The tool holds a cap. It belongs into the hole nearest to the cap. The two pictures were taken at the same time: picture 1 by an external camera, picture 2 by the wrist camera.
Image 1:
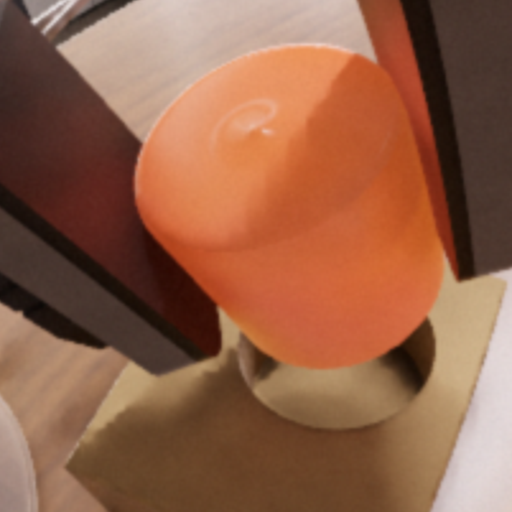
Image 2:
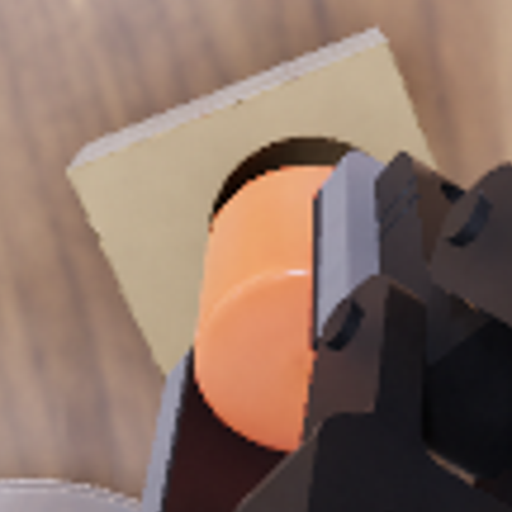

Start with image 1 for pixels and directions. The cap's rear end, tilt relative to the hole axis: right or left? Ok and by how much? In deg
Left, 14 deg
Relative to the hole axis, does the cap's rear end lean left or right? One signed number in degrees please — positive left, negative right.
14
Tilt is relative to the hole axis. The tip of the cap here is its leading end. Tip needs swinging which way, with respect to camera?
Toward the camera.
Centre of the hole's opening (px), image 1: (336, 340)
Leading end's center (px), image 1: (333, 266)
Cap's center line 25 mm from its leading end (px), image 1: (256, 129)
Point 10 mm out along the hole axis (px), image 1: (333, 295)
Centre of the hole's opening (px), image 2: (309, 234)
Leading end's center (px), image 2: (311, 258)
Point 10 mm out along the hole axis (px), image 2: (311, 251)
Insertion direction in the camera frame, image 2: [-0.10, -0.23, 0.97]
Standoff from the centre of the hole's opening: 15 mm
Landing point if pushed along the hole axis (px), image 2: (308, 232)
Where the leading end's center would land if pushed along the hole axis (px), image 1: (337, 338)
